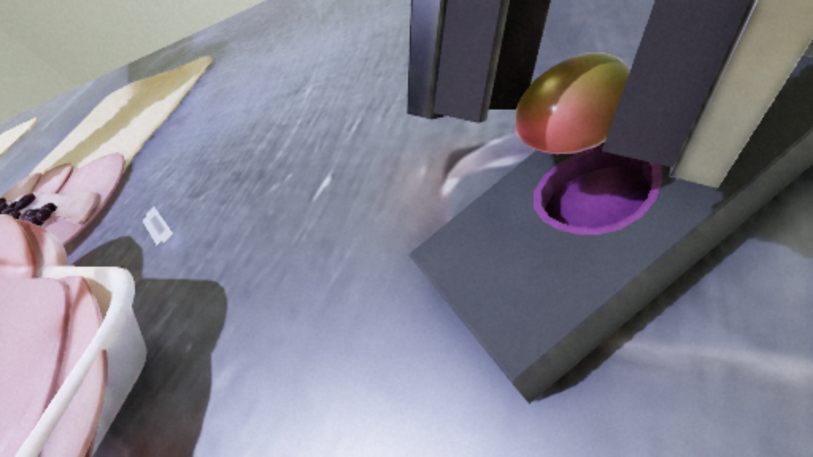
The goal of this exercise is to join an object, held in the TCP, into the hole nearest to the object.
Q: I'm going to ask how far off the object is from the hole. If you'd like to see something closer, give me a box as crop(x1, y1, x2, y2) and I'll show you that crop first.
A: crop(440, 0, 710, 270)
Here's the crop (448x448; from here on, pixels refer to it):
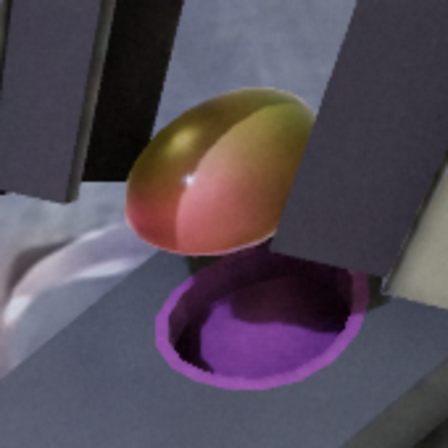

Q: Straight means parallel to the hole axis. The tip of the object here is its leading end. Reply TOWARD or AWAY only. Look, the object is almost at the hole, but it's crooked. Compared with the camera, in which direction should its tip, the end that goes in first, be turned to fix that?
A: AWAY

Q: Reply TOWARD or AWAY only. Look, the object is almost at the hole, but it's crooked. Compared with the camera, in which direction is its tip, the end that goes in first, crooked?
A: TOWARD

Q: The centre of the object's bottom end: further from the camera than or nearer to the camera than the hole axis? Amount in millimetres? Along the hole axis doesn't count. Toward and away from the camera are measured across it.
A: 1 mm further
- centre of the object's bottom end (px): (224, 195)
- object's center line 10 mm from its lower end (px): (218, 109)
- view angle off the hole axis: 40 degrees
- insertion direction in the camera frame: [0.42, 0.55, 0.72]
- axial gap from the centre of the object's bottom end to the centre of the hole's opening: 18 mm
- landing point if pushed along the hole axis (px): (237, 305)
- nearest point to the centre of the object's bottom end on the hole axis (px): (248, 195)
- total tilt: 3 degrees
